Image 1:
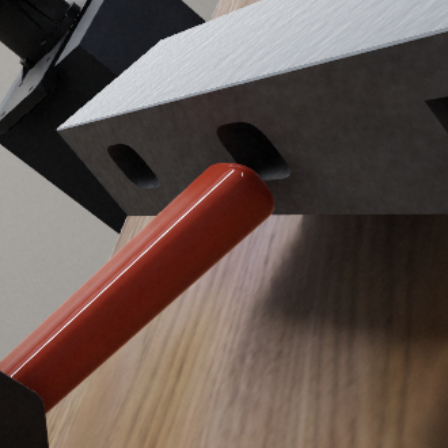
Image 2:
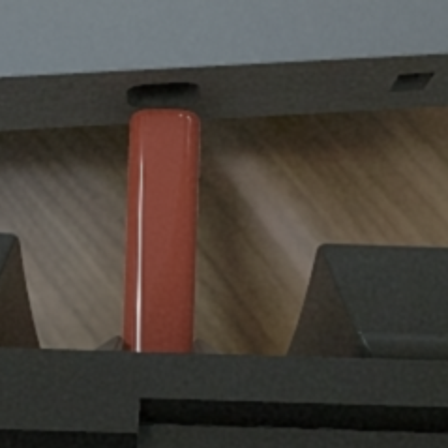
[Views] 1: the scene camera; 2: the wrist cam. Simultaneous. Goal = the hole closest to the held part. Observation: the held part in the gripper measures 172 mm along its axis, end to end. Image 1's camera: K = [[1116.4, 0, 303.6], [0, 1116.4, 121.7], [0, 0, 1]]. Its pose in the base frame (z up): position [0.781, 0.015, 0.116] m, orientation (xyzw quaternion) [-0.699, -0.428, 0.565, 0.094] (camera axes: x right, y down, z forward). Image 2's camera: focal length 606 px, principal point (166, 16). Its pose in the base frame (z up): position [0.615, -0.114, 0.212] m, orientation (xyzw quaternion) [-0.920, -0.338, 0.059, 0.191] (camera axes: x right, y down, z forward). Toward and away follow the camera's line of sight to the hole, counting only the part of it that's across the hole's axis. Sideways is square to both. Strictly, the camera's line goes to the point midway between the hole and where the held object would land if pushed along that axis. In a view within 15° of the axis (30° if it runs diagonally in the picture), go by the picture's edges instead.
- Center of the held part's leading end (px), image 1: (252, 179)
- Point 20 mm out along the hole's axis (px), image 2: (167, 161)
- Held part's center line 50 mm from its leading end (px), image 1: (62, 355)
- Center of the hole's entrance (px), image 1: (252, 151)
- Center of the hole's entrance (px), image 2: (164, 95)
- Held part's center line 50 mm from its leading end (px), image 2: (159, 300)
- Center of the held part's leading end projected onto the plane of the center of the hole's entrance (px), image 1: (264, 167)
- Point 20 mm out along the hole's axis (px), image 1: (182, 217)
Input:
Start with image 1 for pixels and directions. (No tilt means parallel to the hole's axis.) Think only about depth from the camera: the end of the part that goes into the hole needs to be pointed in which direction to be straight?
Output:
Away from the camera
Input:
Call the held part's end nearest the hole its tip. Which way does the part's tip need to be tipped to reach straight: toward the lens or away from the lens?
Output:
Away from the lens, by 5°.
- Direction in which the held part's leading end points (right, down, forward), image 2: [0.03, -0.82, 0.58]
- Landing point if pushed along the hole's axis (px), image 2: (164, 102)
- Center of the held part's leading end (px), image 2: (165, 113)
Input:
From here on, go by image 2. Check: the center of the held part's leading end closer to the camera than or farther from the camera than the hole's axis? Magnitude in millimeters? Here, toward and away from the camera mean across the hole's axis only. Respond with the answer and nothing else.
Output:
Farther, 4 mm
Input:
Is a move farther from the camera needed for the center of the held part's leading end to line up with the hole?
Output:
No
